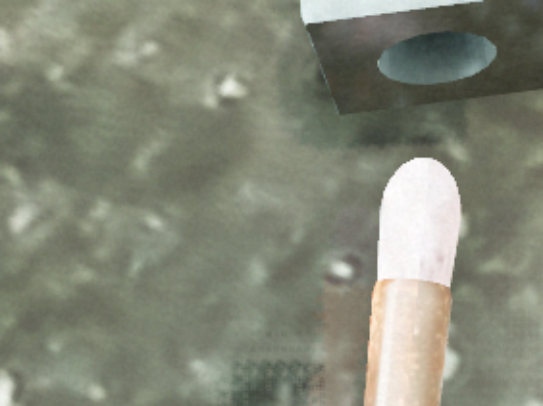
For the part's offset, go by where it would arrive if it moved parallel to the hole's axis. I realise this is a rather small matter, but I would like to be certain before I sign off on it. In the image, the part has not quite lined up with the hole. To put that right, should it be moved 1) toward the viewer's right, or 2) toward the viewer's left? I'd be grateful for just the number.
1
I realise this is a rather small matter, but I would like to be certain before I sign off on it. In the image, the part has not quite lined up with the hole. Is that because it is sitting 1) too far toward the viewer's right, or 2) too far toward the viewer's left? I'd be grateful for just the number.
2
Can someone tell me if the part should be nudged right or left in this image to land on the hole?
It should be nudged right.
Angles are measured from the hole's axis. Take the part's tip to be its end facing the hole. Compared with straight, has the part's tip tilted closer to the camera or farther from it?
Closer to the camera.
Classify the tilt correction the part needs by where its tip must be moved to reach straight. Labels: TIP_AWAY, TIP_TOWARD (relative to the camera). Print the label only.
TIP_AWAY
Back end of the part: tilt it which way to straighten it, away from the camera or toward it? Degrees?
Toward the camera, 2°
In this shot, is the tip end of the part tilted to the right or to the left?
It's tilted to the right.
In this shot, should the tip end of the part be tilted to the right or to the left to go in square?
It should be tilted to the left.
